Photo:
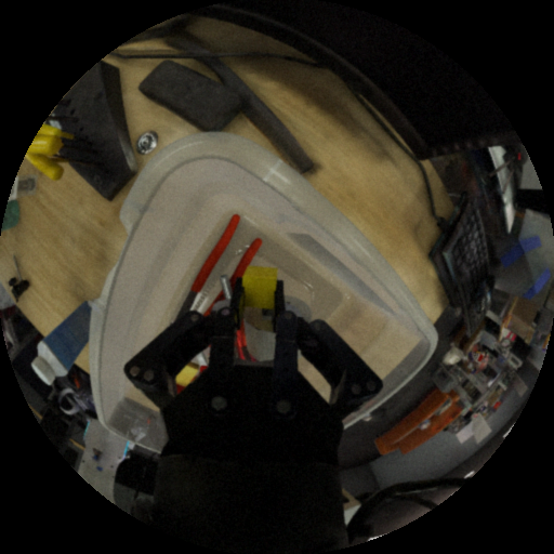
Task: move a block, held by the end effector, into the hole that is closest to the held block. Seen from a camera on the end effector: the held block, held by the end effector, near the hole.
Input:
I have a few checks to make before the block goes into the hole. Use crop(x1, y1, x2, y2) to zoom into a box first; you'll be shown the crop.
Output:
crop(190, 230, 310, 350)
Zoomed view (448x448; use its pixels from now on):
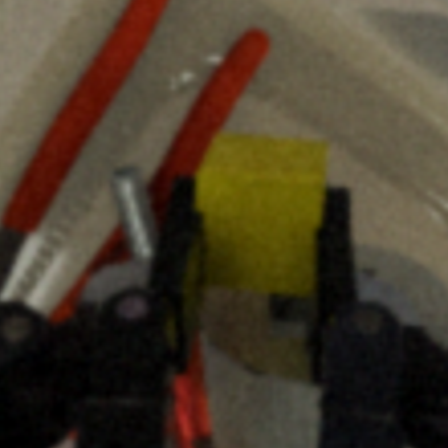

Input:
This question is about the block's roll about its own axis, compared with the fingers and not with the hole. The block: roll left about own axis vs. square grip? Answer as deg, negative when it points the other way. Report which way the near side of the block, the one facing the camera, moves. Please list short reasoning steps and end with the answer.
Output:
Across its leading end, its midline runs from (204, 256) to (316, 268)
Square in the fingers, that would run from (204, 258) to (316, 266)
So it's rolled about 4° left
=> 4

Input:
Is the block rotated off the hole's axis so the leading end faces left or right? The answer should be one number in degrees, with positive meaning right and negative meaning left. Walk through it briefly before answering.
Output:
Leading end at (260, 262)
20 mm back along its center line: (265, 178)
If it were straight, that would be at (256, 178)
The difference has a component of 9.0 px right
At about 4.79 px/mm, that's 9.0 / 4.79 = 1.9 mm
Its back end leans asin(1.9 / 20) = 5° that way, so its leading end points left
=> -5

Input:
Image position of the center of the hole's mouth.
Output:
(327, 301)

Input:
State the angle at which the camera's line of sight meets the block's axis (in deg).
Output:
61

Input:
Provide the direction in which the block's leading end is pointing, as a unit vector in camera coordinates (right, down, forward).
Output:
[-0.09, 0.93, 0.37]

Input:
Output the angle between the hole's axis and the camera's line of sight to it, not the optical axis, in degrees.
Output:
57

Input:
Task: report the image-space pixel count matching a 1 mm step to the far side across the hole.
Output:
2.4

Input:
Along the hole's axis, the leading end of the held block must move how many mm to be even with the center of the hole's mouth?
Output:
10.5 mm

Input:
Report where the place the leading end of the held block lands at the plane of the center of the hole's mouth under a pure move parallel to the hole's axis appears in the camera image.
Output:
(262, 302)
